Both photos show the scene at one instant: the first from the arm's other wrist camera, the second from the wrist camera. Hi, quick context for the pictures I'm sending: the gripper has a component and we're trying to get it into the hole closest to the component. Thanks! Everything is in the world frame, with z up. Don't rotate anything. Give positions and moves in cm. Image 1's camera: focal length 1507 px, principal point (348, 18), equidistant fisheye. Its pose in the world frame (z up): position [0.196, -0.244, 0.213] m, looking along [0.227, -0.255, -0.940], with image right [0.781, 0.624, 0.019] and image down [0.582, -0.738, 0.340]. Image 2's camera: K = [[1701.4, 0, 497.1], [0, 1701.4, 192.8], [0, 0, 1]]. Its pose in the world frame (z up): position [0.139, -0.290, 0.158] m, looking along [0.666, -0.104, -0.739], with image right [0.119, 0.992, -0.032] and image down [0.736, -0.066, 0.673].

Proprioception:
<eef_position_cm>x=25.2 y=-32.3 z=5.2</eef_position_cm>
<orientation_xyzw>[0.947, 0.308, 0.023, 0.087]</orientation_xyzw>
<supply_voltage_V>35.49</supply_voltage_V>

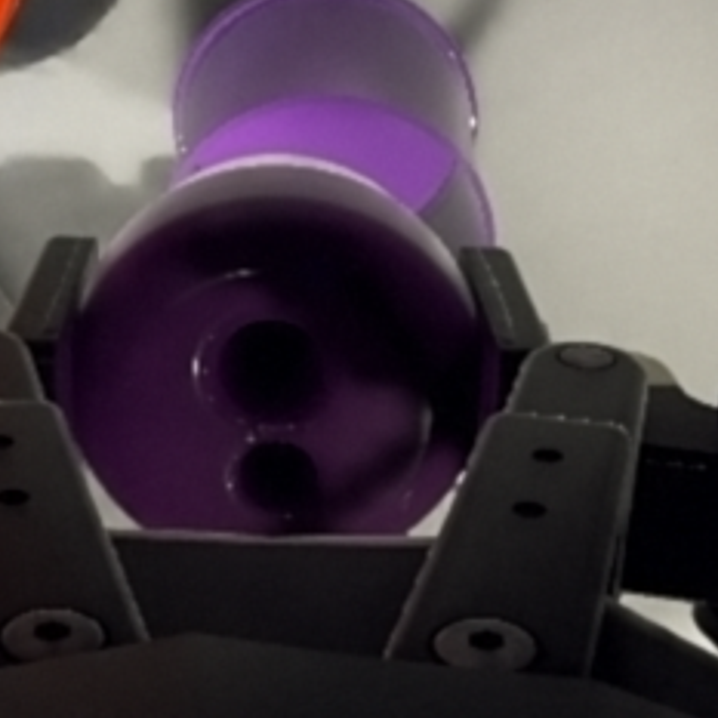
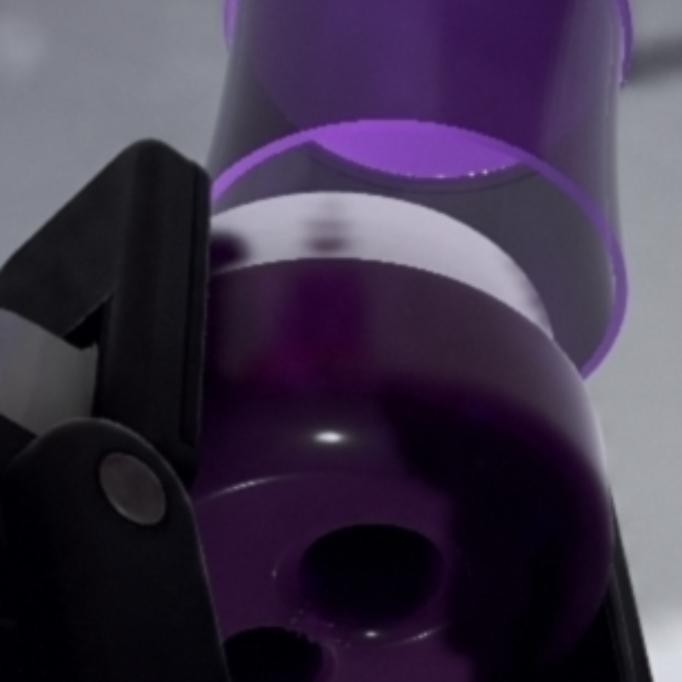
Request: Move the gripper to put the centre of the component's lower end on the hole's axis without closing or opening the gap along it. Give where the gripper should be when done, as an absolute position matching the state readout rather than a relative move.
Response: x=25.6 y=-31.8 z=5.2
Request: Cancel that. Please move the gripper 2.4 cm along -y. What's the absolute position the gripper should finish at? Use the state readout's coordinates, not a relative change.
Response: x=25.2 y=-34.7 z=5.2
